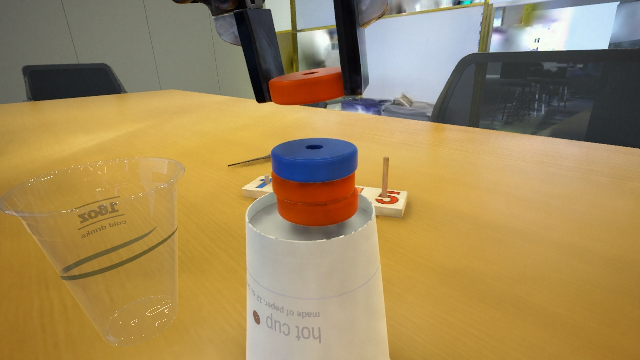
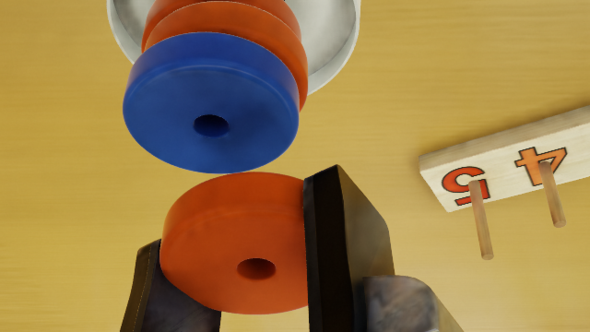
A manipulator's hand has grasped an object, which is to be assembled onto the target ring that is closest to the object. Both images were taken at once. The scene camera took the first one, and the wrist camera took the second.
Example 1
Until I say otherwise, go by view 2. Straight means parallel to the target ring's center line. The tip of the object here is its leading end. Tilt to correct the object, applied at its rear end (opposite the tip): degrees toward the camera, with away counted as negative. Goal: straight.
-7.2°

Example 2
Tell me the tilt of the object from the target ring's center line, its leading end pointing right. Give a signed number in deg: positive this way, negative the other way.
-0.9

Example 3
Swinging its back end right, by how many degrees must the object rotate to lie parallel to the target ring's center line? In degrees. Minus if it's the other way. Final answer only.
-0.9

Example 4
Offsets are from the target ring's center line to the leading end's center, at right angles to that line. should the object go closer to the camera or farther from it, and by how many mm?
closer to the camera, 7.7 mm
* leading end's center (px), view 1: [313, 96]
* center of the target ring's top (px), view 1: [314, 146]
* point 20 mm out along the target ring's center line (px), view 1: [312, 99]
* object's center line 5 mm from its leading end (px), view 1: [312, 84]
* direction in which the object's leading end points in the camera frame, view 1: [0.15, 0.91, 0.40]
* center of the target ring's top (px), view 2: [211, 127]
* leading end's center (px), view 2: [256, 229]
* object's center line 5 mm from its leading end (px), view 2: [256, 249]
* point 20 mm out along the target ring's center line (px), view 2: [203, 207]
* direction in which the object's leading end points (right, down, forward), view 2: [-0.03, -0.73, 0.68]
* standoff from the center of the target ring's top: 19.8 mm
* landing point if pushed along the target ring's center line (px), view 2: [260, 152]
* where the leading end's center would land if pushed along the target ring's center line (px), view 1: [315, 139]

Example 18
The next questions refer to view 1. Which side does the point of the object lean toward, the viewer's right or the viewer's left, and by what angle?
The viewer's right, 6.6°

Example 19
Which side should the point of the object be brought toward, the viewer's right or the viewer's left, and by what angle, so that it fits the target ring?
The viewer's left, 6.6°
